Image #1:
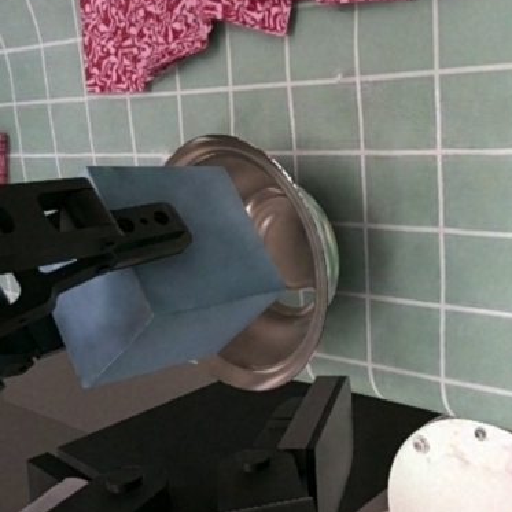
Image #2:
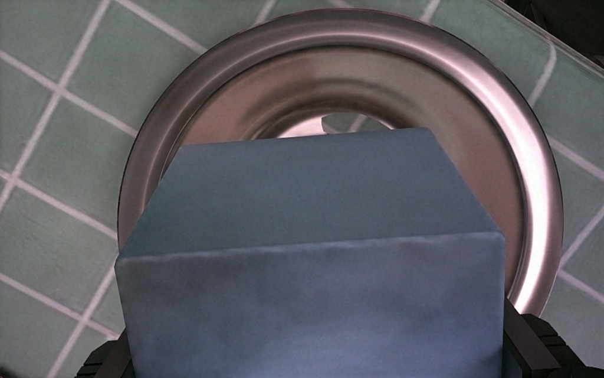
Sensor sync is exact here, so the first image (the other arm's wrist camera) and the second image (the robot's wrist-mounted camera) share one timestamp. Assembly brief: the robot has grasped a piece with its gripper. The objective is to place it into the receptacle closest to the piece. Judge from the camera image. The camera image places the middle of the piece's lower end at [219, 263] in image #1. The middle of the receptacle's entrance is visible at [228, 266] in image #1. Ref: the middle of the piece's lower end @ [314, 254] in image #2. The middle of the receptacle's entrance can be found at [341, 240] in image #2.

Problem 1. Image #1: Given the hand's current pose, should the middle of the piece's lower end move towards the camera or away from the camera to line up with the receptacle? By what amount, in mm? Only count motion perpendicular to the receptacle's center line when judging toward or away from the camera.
8 mm away
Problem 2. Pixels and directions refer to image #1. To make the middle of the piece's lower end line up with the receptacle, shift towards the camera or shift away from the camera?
Away
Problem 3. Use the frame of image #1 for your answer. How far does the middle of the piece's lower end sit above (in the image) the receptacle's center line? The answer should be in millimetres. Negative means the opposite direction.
3
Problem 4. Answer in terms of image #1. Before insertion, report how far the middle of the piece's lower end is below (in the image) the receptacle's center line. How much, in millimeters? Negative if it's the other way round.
-3
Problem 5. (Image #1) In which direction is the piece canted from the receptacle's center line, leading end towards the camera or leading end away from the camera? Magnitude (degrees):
1° towards
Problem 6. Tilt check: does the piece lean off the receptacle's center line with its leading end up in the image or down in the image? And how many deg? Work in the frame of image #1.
5° down
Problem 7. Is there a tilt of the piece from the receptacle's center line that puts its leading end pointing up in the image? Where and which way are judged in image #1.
No
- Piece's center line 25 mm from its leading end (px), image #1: [175, 269]
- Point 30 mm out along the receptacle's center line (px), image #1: [179, 278]
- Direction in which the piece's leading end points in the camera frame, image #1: [0.56, -0.11, 0.82]
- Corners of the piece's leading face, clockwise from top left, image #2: [177, 144], [434, 125], [435, 351], [209, 367]
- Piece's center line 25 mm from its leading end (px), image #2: [316, 299]
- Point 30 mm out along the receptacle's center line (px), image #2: [349, 280]
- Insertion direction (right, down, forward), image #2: [-0.01, -0.27, 0.96]
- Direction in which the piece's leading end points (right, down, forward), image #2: [-0.01, -0.35, 0.94]
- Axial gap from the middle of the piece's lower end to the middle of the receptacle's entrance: 11 mm
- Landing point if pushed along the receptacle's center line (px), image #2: [313, 240]
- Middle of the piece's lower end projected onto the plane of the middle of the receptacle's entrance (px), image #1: [237, 259]
